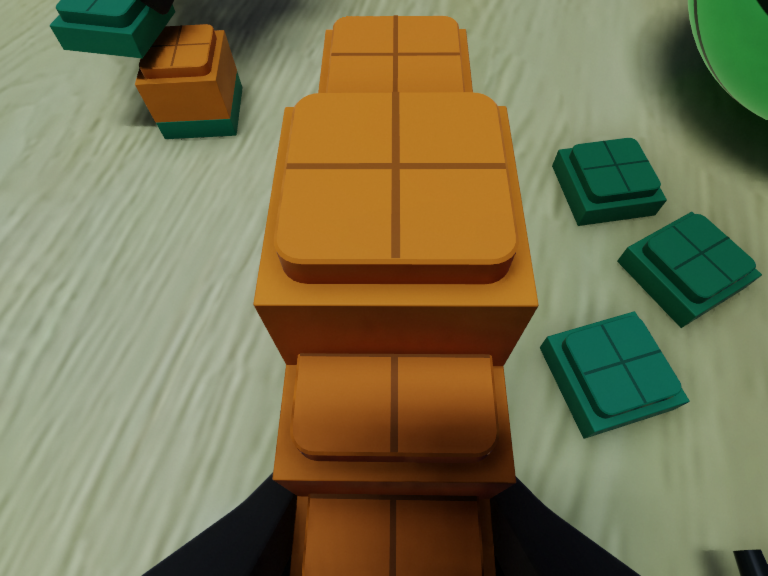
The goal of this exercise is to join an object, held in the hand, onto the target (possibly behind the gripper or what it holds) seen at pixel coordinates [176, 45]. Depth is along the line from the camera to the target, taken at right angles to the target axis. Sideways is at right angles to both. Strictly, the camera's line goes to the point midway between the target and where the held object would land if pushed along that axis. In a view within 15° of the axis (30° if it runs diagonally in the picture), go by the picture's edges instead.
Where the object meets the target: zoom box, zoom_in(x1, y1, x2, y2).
zoom_in(0, 0, 290, 290)
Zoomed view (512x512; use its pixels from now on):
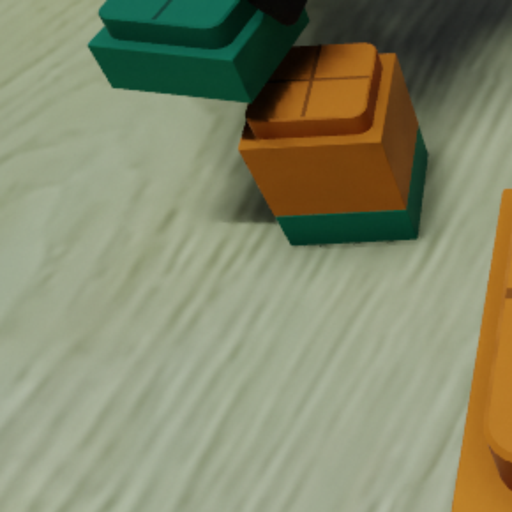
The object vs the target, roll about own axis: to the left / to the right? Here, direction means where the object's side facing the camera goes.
Left
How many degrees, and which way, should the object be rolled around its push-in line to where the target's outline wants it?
13° counterclockwise.
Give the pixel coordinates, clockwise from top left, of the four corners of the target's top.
[262, 45], [378, 40], [364, 115], [239, 121]
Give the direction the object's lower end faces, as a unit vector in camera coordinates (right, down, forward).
[0.00, 0.52, 0.85]
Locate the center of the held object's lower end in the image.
[214, 53]
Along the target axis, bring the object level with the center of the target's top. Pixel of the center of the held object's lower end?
[225, 75]
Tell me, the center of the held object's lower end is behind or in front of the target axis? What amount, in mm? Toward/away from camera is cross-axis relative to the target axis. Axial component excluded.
Behind, 11.1 mm
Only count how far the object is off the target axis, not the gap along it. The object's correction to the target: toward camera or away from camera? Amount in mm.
Toward camera, 11.1 mm.
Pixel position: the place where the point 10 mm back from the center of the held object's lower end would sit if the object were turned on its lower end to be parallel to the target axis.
[191, 8]
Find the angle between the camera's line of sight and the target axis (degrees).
59 degrees
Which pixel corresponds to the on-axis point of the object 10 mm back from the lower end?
[193, 7]
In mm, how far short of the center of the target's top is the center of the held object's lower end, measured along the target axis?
5.1 mm
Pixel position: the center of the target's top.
[311, 79]
